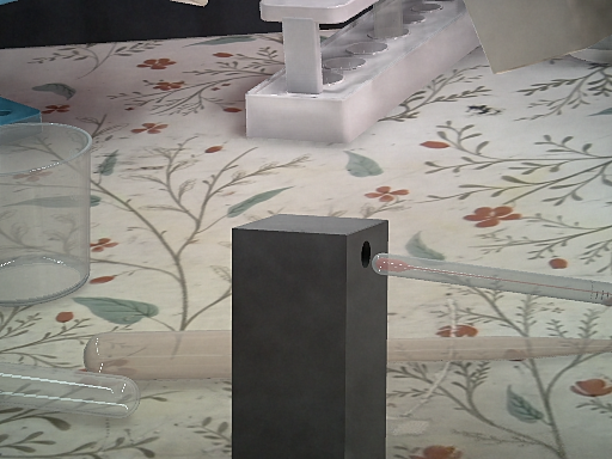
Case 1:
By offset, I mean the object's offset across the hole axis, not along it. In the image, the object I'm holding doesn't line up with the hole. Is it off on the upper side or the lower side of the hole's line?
lower

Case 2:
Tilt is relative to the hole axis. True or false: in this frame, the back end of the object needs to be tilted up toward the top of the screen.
True

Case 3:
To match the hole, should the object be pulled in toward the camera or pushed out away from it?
Pushed out

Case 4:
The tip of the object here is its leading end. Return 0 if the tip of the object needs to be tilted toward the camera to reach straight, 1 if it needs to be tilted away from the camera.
1

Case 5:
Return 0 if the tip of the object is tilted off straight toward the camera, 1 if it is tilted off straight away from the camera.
0

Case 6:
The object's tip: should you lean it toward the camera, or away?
away
